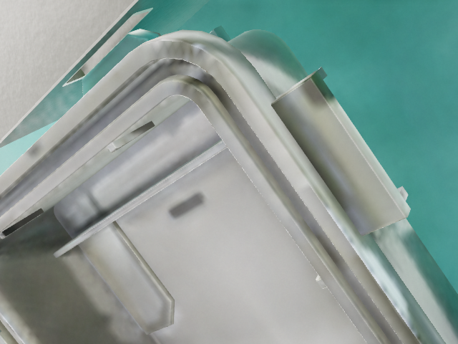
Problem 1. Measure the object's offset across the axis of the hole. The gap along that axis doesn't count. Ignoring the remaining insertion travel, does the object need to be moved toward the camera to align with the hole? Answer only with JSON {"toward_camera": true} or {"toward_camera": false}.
{"toward_camera": false}
